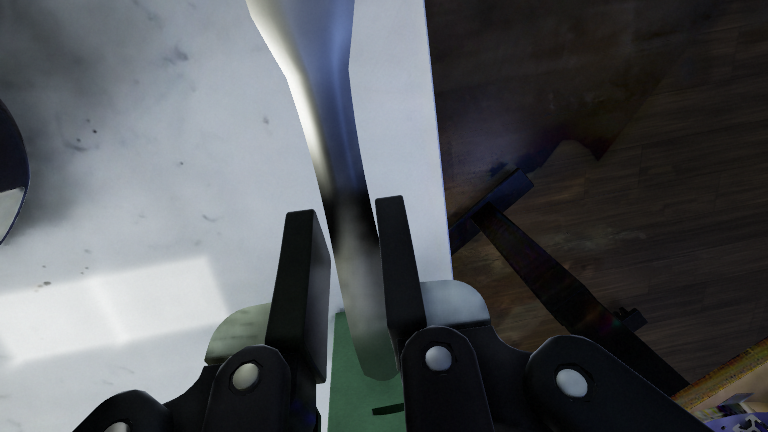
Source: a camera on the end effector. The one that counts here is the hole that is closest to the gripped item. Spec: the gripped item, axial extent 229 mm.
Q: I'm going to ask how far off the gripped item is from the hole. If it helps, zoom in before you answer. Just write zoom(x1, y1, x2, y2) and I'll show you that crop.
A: zoom(260, 192, 500, 432)
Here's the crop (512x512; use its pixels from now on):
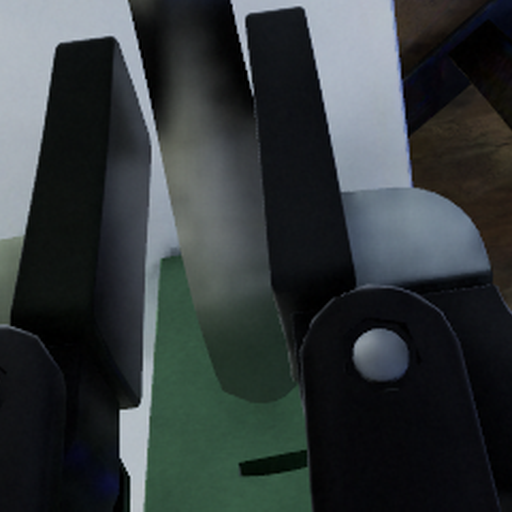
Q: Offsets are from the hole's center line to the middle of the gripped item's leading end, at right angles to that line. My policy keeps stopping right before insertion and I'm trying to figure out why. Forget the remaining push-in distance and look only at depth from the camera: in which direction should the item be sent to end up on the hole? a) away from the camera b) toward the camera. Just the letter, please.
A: a
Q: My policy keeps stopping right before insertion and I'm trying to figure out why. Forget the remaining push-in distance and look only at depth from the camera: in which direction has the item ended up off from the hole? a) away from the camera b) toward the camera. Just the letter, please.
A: b
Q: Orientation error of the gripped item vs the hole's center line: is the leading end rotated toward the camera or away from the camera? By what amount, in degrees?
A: Away, 15°
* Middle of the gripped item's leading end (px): (267, 396)
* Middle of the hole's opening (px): (283, 463)
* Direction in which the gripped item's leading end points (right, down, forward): [0.12, 0.79, 0.60]
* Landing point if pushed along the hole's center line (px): (282, 468)
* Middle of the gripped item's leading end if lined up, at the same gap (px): (269, 391)
